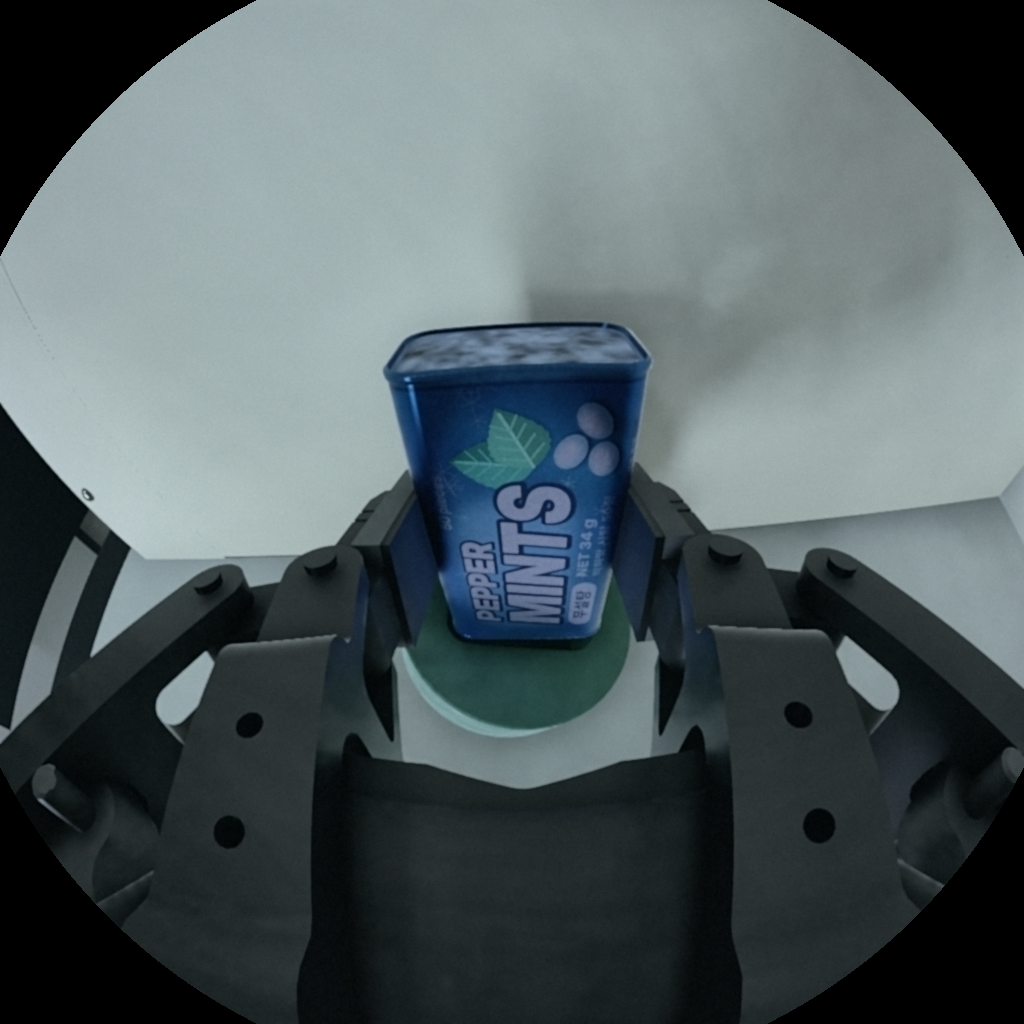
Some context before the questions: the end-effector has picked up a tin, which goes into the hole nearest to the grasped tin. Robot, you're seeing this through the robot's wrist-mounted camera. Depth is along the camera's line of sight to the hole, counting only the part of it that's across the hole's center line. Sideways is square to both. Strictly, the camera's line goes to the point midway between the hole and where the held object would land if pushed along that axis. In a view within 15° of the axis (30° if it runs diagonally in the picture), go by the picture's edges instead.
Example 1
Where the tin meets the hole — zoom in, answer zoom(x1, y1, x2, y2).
zoom(400, 240, 890, 730)
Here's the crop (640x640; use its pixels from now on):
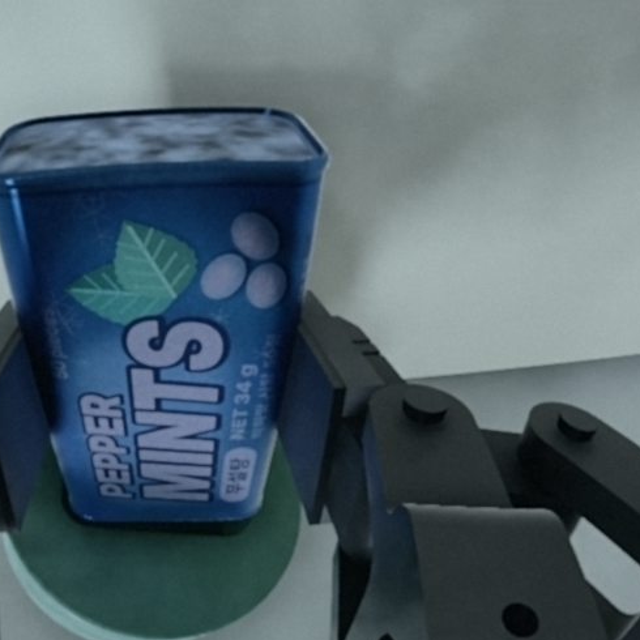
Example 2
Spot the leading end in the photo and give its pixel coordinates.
[165, 477]
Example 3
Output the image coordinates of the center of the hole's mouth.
[159, 480]
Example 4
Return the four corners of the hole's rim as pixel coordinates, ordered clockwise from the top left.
[67, 421], [244, 441], [253, 537], [58, 523]
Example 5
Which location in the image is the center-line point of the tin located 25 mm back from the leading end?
[164, 406]
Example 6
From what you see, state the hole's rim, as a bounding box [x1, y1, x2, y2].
[58, 421, 253, 537]
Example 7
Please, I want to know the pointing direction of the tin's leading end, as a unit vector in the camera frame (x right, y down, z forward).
[0.03, 0.72, 0.69]
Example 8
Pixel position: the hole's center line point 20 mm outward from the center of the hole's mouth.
[183, 442]
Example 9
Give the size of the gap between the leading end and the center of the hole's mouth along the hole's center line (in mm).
7
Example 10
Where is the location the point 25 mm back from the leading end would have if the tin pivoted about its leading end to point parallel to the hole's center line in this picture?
[198, 424]
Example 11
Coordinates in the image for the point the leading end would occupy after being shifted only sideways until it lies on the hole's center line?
[167, 468]
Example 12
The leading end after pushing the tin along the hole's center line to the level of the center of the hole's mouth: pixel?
[157, 489]
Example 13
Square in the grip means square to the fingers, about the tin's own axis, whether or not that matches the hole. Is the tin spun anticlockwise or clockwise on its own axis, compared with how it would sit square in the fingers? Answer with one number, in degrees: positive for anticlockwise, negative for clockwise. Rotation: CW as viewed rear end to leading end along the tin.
-1
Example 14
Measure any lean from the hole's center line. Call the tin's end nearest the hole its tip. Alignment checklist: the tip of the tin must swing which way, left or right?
left
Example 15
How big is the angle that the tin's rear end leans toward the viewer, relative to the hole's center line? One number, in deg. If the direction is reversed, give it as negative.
0
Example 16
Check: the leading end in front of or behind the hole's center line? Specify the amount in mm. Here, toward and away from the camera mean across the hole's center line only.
2 mm in front
